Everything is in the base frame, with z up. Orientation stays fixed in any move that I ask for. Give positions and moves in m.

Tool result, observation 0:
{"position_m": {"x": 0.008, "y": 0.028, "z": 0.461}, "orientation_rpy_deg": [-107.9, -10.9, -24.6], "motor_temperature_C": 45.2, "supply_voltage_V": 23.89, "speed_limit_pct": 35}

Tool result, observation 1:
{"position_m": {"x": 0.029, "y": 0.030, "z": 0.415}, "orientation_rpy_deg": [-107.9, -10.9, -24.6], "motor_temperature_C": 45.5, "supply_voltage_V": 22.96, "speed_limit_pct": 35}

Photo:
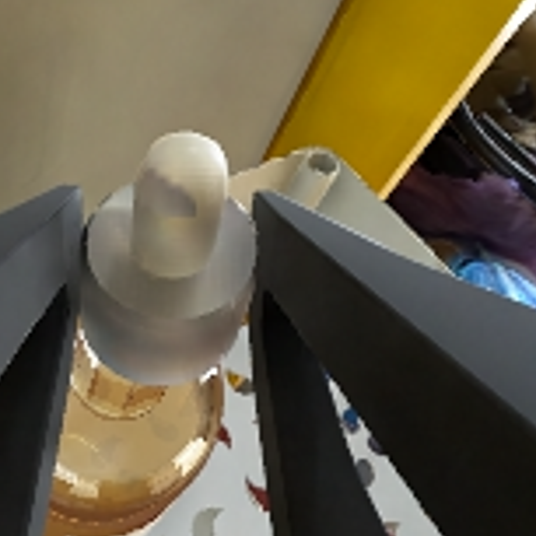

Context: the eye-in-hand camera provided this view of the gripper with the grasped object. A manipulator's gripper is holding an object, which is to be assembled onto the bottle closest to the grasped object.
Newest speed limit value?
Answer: 35%

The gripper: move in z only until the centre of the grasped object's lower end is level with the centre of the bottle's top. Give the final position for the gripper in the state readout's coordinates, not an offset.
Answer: {"x": 0.029, "y": 0.030, "z": 0.393}

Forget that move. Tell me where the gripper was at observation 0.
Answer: {"x": 0.008, "y": 0.028, "z": 0.461}
